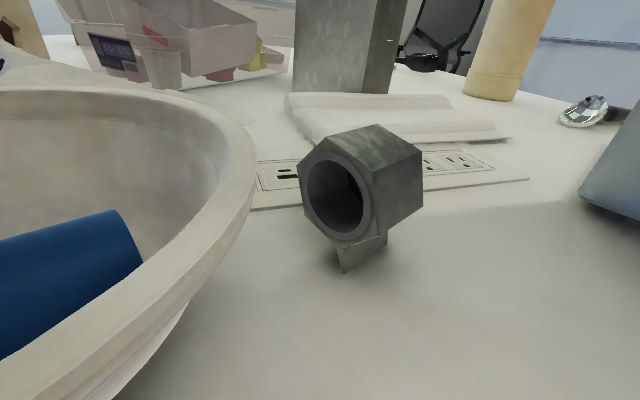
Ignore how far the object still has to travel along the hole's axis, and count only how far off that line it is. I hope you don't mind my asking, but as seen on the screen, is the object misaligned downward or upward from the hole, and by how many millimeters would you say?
Upward, 6.0 mm

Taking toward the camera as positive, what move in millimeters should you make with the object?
3.7 mm

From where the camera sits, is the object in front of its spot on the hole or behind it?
behind
